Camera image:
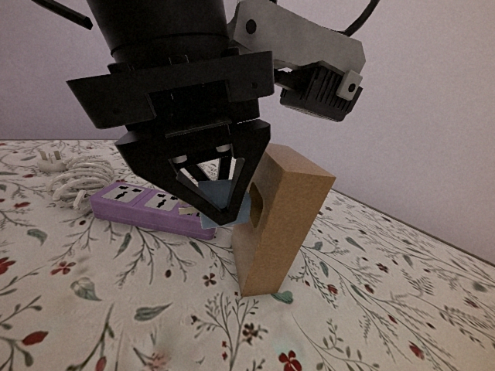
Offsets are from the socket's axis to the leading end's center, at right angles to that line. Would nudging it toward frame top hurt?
Yes

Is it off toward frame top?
Yes

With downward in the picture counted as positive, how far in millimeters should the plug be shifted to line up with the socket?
+3 mm

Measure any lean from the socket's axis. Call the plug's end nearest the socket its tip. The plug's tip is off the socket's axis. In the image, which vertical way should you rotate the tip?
Down
